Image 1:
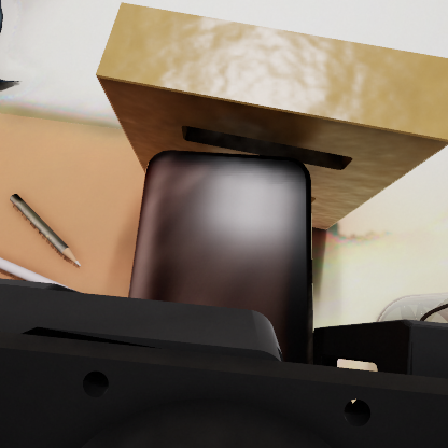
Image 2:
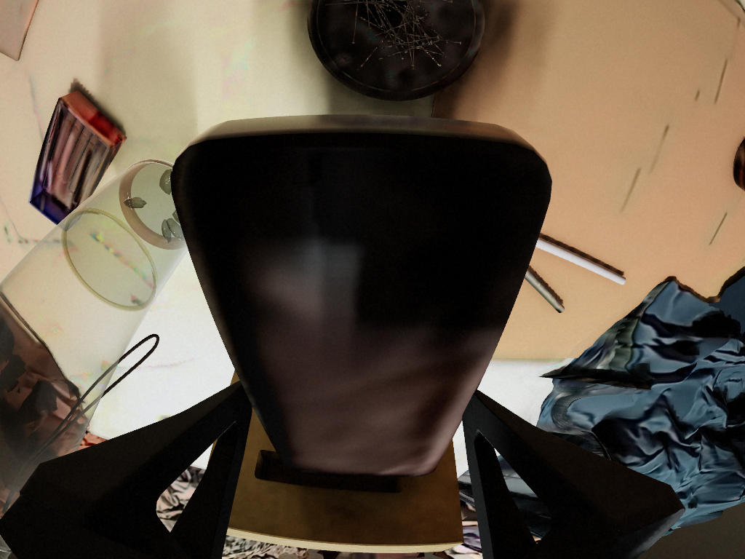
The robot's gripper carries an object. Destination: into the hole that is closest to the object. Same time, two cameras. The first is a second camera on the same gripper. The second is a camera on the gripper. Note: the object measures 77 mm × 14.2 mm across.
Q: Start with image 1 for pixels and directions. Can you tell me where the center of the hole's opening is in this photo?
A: [264, 148]
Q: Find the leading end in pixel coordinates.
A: [228, 157]
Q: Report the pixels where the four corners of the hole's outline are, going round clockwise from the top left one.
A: [181, 124], [354, 157], [342, 170], [183, 140]
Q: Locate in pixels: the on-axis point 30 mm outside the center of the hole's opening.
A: [253, 208]
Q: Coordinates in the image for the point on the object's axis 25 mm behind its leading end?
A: [225, 207]
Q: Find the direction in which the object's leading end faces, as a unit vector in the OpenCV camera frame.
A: [0.07, -0.94, 0.35]
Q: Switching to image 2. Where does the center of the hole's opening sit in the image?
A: [329, 473]
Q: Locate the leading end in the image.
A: [360, 466]
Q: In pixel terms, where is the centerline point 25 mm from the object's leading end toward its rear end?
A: [360, 449]
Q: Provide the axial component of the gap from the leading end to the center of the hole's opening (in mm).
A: 6.7
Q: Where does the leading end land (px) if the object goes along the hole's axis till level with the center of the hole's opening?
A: [358, 470]
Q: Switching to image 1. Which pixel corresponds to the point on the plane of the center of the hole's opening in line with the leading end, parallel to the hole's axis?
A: [231, 144]
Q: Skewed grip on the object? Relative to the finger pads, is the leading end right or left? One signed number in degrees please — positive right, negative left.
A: -1
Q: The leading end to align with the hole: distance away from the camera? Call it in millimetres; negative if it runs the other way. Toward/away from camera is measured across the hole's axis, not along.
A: -3.2
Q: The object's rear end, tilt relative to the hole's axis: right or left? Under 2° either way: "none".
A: Right
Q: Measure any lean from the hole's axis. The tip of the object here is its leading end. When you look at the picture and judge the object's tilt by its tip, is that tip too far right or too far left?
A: The tip is too far left.
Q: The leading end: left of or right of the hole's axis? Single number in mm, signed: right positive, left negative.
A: -15.9
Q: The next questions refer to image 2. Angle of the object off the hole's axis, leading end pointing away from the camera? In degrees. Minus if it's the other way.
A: 2
